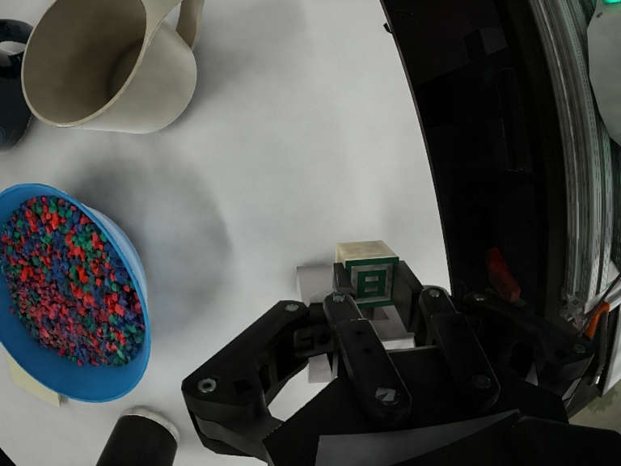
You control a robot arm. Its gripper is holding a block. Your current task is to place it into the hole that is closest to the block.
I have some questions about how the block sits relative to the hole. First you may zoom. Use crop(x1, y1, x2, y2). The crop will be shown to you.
crop(310, 240, 430, 360)
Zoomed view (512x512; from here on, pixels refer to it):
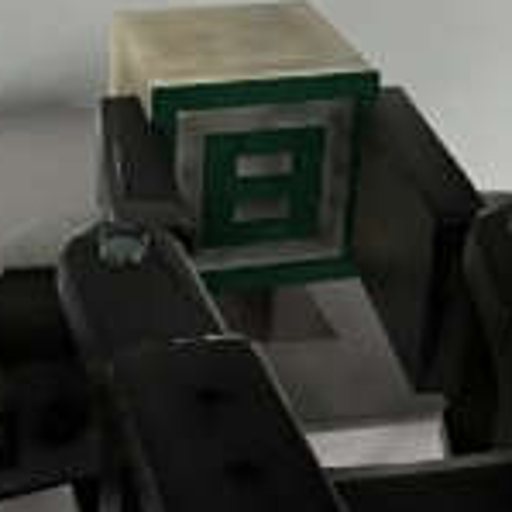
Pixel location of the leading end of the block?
(229, 237)
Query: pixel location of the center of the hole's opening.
(203, 293)
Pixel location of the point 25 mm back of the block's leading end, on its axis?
(237, 62)
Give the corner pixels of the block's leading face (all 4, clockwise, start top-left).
(107, 198), (297, 182), (362, 277), (148, 301)
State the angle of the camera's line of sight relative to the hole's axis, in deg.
63°
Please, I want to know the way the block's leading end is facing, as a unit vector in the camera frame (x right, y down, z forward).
[0.02, 0.95, 0.30]
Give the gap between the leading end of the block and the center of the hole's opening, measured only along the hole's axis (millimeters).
9 mm
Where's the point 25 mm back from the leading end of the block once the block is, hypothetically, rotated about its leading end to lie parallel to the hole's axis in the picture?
(241, 58)
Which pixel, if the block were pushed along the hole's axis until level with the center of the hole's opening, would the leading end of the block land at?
(225, 293)
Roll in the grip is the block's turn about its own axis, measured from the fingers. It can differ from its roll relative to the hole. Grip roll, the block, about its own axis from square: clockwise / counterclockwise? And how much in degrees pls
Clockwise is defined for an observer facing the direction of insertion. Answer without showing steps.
counterclockwise, 6°
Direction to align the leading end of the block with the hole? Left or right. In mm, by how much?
left, 3 mm
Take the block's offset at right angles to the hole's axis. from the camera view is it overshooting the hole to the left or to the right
to the right
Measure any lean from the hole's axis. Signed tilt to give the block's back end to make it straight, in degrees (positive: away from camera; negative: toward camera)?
+4°
